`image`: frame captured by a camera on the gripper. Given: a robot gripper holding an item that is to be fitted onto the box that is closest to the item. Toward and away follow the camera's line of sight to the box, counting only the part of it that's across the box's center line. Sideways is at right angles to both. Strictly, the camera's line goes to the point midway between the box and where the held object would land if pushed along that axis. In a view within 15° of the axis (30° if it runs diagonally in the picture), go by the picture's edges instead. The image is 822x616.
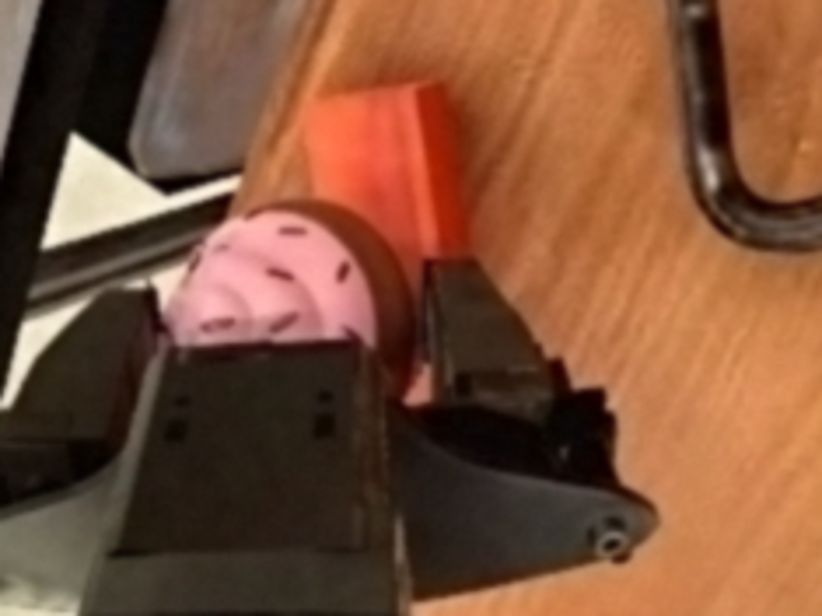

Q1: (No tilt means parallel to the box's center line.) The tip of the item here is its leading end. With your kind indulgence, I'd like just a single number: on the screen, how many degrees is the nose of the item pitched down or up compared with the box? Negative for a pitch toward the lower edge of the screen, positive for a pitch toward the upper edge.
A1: -20.3°

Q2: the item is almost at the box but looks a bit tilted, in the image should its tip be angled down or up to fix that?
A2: its tip should be angled up.
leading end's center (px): [367, 340]
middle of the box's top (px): [389, 313]
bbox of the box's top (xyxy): [297, 86, 479, 517]
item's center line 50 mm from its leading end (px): [198, 319]
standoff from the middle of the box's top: 11 mm
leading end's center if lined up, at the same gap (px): [364, 329]
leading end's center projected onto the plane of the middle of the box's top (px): [392, 325]
